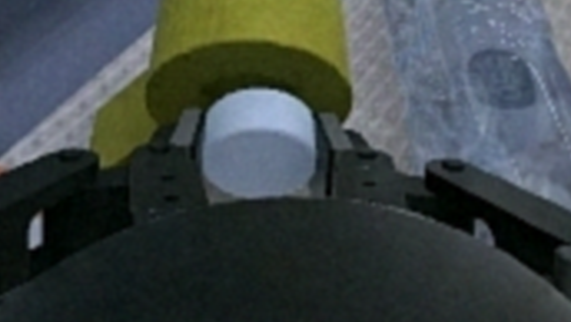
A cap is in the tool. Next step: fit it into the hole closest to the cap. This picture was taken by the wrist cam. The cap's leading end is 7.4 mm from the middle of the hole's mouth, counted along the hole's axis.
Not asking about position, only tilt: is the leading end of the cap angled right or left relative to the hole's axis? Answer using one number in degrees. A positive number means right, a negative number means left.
-0.4
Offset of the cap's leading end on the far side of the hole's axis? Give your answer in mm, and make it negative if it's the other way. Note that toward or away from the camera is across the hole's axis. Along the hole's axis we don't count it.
-2
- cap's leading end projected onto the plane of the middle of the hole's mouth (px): (259, 103)
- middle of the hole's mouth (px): (249, 106)
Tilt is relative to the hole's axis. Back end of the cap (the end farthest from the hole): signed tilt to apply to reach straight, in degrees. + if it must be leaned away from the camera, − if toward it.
9.0°
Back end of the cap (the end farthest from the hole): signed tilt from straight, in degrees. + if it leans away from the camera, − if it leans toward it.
-9.0°
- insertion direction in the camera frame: [-0.01, -0.74, 0.67]
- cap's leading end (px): (259, 124)
